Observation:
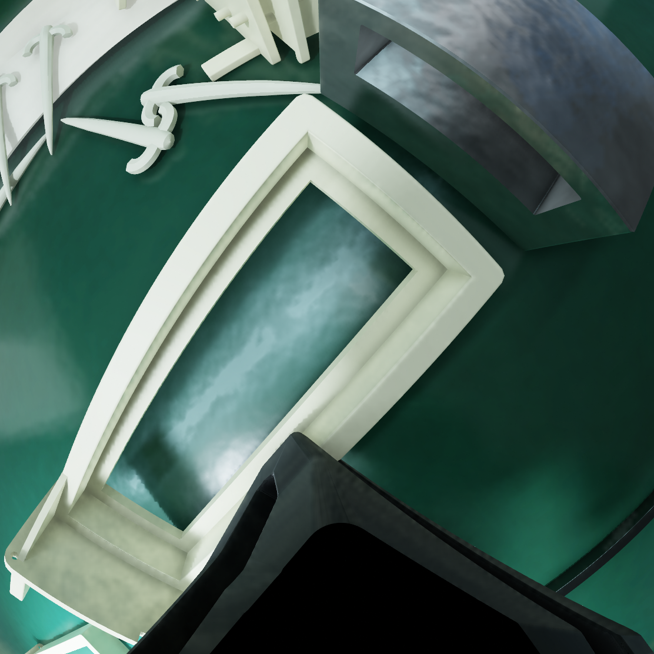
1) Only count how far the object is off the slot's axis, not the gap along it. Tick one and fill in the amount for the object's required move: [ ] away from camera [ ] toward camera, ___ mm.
Toward camera, 3.2 mm

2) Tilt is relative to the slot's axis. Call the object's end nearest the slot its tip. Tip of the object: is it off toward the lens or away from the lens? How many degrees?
Toward the lens, 6°

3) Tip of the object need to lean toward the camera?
No

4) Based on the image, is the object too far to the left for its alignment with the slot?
Yes

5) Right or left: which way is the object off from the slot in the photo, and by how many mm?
Left, 0.8 mm

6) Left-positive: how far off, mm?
0.8 mm

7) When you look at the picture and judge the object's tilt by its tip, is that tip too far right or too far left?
The tip is too far right.

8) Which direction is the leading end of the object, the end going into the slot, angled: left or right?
right
